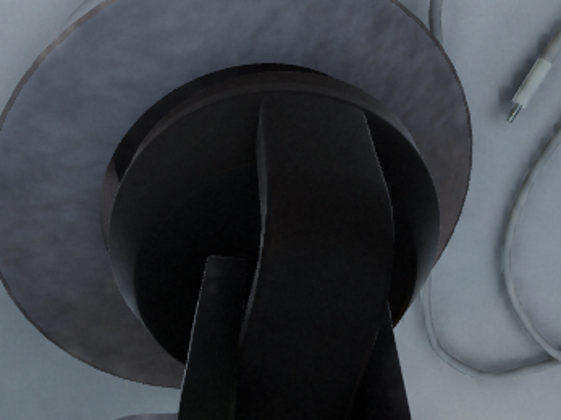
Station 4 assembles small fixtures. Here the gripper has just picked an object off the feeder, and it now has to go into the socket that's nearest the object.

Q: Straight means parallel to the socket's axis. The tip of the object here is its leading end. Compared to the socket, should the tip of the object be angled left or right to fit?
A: Left.
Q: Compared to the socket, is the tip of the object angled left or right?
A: Right.
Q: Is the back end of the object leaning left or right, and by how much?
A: Left, 9°
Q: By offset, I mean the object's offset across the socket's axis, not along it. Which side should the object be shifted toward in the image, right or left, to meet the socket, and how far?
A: Left, 4.7 mm
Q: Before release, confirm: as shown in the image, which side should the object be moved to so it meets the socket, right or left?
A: Left
